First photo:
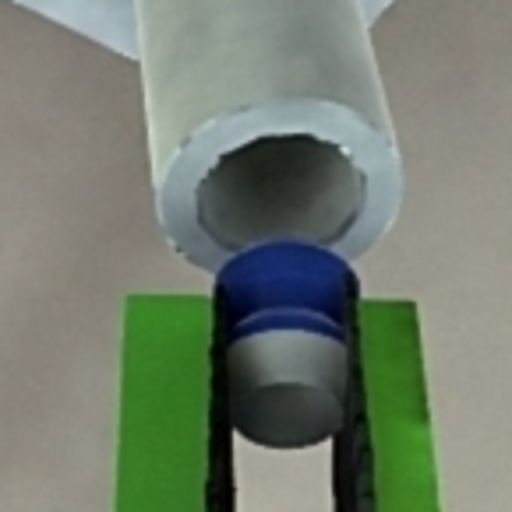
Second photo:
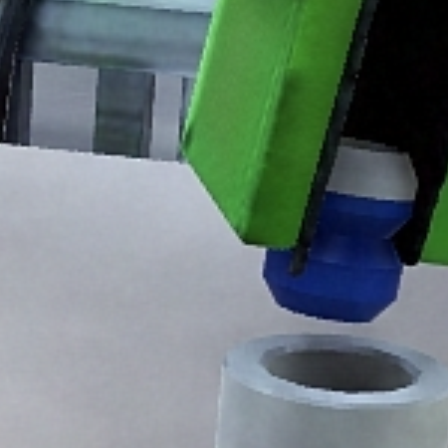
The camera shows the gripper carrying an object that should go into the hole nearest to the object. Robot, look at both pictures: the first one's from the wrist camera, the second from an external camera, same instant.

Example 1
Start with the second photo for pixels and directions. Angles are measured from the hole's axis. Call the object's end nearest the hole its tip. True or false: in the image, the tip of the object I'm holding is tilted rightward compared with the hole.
False
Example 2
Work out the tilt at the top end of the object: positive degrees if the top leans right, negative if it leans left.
+4.9°
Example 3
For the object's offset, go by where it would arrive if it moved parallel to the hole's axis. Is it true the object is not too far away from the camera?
No
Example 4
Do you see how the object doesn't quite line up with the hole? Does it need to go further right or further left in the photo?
It needs to go further right.
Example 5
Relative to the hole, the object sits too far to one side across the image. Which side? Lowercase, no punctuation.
left
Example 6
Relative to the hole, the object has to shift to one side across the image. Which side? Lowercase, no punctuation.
right
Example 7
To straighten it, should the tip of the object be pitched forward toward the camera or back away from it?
The tip should be pitched back away from the camera.
